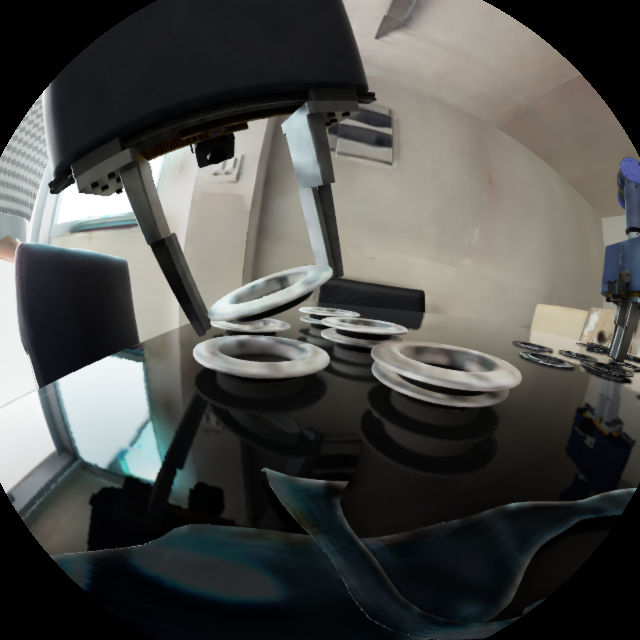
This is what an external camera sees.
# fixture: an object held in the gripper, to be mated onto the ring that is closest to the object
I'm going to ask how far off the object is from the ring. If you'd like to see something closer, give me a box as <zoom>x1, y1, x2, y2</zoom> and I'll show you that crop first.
<zoom>110, 200, 330, 420</zoom>
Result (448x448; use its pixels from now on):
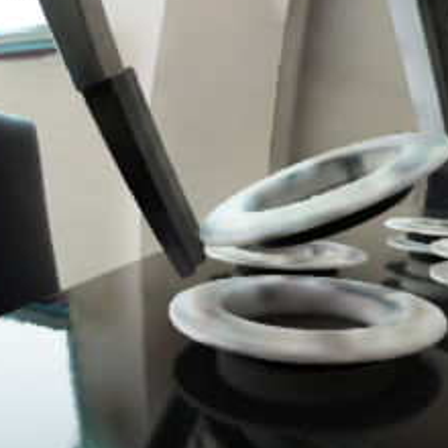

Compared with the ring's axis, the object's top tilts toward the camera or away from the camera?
Toward

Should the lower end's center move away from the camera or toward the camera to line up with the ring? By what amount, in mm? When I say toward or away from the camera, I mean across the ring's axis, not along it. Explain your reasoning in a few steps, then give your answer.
Lower end at (333, 207), ring at (309, 300)
Gap along the axis ≈ 21.6 mm
Pushed straight on, it lands at (327, 292)
Its miss has a component of 9.0 px away from the camera
Scale that way ≈ 0.97 px/mm
Offset = 9.0 / 0.97 = 9.3 mm
Final answer: Toward, 9.3 mm

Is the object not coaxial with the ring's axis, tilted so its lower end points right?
Yes

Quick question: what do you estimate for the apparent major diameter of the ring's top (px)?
268 px

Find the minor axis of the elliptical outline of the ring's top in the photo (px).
71 px

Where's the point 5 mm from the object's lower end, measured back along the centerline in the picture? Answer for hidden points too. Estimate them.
(326, 189)

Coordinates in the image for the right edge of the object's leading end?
(415, 179)

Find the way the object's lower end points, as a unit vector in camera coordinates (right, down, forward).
[0.28, 0.88, 0.38]
